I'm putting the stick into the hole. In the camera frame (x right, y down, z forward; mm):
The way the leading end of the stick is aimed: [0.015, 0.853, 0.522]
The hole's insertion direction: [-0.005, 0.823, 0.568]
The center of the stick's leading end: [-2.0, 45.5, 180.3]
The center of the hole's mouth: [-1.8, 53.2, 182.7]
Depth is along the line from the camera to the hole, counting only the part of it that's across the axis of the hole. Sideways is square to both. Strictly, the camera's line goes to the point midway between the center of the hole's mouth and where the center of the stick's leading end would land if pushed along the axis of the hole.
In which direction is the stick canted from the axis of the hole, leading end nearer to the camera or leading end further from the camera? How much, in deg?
3.1 degrees nearer
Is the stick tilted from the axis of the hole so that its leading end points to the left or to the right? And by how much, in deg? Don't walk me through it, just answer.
1.2 degrees right
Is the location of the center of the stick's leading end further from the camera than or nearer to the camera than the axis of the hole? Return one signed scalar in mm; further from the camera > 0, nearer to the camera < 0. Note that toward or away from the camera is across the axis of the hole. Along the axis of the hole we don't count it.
2
